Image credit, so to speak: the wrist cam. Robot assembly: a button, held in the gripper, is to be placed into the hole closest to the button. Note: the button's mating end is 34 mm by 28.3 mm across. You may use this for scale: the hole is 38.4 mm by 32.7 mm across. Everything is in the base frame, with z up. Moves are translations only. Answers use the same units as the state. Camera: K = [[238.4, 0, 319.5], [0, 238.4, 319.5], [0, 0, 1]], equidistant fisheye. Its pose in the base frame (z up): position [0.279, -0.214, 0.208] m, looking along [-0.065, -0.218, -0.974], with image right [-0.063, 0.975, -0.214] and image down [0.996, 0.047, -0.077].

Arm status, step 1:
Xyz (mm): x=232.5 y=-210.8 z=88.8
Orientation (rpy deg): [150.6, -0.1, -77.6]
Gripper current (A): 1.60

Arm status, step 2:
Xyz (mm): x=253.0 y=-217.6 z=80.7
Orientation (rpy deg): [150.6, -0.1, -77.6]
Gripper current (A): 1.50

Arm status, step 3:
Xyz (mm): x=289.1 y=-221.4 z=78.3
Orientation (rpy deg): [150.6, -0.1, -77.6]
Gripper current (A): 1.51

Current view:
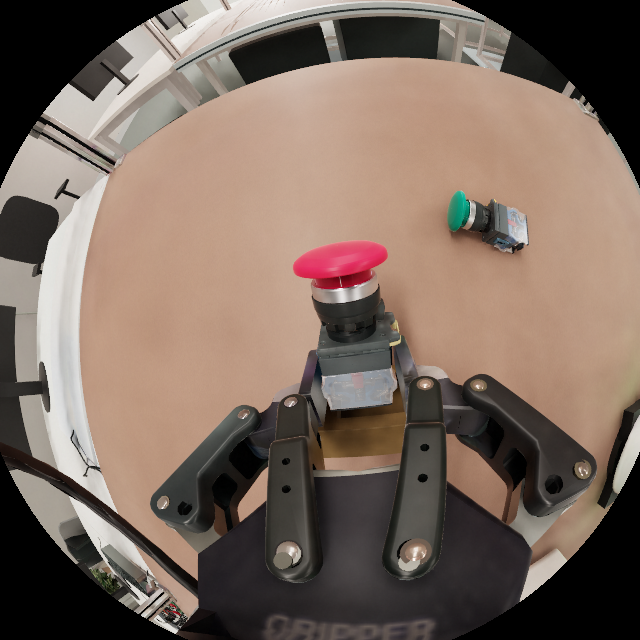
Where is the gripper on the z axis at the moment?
78.3 mm
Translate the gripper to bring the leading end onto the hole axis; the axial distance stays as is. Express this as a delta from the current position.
x=-2.6 y=4.9 z=-2.6
